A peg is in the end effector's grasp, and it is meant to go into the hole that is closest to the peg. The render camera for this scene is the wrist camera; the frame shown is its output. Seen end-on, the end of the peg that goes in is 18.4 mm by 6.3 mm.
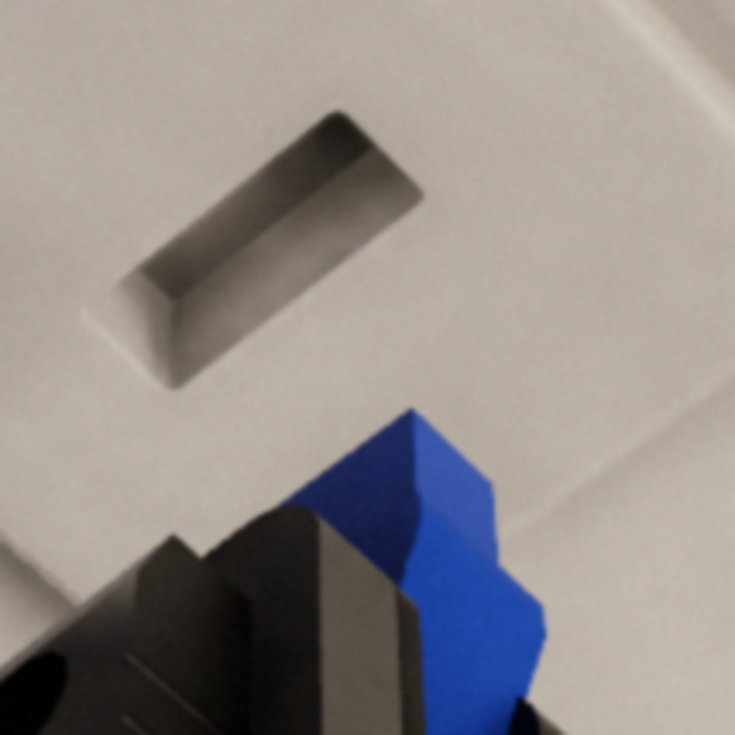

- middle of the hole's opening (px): (252, 255)
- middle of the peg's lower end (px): (314, 546)
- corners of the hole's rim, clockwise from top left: (80, 311), (337, 107), (427, 197), (171, 394)
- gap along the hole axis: 26 mm
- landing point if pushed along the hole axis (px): (308, 285)

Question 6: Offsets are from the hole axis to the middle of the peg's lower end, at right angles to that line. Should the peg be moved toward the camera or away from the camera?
toward the camera

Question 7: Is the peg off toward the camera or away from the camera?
away from the camera

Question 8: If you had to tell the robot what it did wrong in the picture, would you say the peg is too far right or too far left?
I'd say it's too far right.

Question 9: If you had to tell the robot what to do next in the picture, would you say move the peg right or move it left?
I'd say move it left.

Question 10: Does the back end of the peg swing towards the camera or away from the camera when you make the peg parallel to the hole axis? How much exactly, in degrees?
towards, 1.0°
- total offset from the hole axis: 4 mm
